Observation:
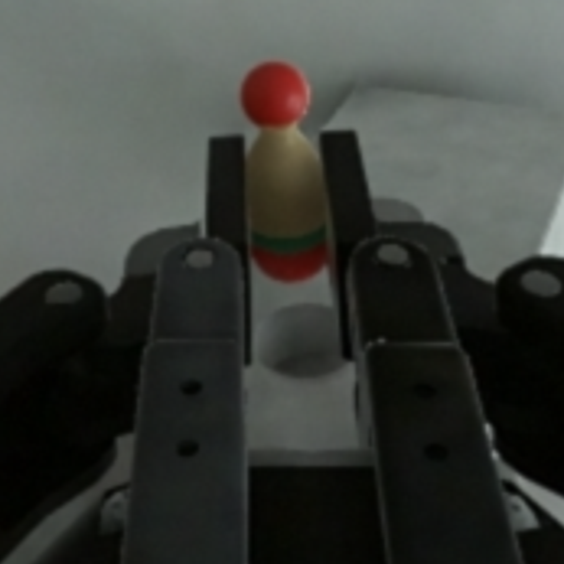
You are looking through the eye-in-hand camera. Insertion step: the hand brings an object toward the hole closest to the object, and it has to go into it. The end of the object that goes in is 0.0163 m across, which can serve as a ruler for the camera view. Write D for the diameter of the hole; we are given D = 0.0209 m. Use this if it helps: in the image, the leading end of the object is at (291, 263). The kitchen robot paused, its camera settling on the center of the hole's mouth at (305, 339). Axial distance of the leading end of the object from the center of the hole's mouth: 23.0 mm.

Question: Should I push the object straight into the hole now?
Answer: No. Move the object 8.2 mm away from the camera. Then guide it straight in.
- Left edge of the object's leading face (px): (255, 266)
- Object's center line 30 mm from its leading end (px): (277, 115)
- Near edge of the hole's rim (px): (310, 378)
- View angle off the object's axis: 53 degrees
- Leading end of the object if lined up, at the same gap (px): (293, 236)
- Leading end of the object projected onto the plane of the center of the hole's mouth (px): (303, 369)
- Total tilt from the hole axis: 1 degree
